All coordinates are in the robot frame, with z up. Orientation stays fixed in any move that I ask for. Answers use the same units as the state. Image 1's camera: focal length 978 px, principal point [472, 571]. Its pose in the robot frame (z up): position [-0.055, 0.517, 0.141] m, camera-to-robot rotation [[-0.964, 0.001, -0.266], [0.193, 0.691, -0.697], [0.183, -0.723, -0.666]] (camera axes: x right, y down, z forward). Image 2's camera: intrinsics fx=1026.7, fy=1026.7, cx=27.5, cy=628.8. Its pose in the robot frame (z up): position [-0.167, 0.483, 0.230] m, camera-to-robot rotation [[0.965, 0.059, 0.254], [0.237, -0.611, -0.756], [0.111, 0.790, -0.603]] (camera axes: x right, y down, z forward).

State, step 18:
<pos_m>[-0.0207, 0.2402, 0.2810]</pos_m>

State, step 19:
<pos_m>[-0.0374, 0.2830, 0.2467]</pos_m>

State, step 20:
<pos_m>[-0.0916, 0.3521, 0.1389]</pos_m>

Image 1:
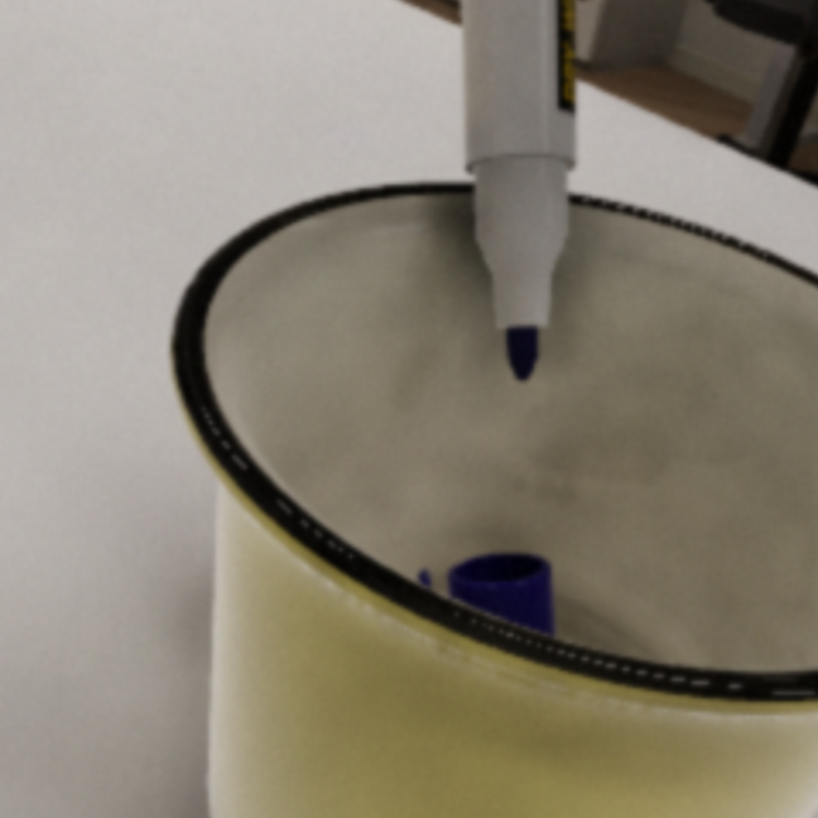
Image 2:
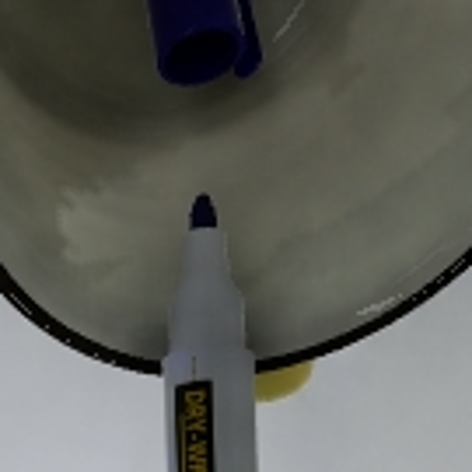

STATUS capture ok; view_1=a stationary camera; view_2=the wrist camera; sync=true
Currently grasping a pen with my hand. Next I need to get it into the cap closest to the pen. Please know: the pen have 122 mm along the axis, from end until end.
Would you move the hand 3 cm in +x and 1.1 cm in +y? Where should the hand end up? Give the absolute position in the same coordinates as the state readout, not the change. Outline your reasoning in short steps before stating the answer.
Now at [-0.0916, 0.3521, 0.1389]
Move by [0.0300, 0.0110, 0.0000]
x: -0.0916 + 0.0300 = -0.0616
y: 0.3521 + 0.0110 = 0.3631
z: 0.1389 + 0.0000 = 0.1389
Final answer: [-0.0616, 0.3631, 0.1389]
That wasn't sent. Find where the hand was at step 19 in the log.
[-0.0374, 0.2830, 0.2467]
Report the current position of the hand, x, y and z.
[-0.0916, 0.3521, 0.1389]
